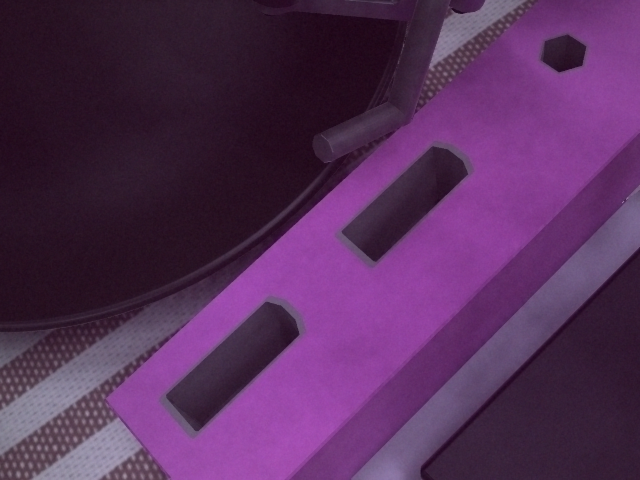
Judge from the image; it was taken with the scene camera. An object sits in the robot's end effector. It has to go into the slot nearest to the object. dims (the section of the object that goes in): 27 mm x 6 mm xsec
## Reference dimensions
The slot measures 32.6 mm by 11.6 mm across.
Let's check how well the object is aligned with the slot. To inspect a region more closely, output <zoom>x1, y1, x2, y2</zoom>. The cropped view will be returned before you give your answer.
<zoom>180, 0, 530, 350</zoom>
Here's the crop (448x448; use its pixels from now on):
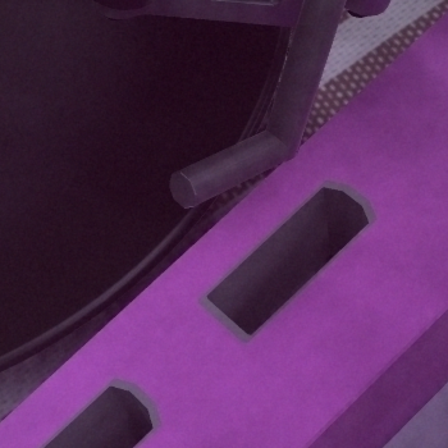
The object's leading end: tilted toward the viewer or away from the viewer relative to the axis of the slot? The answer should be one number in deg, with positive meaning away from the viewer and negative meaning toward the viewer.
-16
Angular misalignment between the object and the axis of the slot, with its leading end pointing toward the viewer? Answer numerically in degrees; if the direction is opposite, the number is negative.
16
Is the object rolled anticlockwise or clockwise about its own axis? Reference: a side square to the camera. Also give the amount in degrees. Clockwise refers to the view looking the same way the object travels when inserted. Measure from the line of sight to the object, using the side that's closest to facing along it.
Clockwise, 35°
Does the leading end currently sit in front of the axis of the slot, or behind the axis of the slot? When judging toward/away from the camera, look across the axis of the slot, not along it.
Behind
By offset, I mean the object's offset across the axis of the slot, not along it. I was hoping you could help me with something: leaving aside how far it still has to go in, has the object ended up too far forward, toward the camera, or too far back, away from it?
back
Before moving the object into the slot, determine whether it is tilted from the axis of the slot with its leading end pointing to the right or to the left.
Left
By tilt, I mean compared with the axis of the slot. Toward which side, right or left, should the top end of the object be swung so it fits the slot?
left
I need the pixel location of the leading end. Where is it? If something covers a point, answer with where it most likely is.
[235, 176]
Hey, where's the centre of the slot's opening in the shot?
[290, 256]
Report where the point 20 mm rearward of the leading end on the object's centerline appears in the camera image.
[262, 79]
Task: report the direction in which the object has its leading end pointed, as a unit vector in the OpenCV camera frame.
[-0.18, 0.68, 0.71]
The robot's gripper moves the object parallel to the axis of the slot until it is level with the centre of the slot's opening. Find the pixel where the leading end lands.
[249, 235]
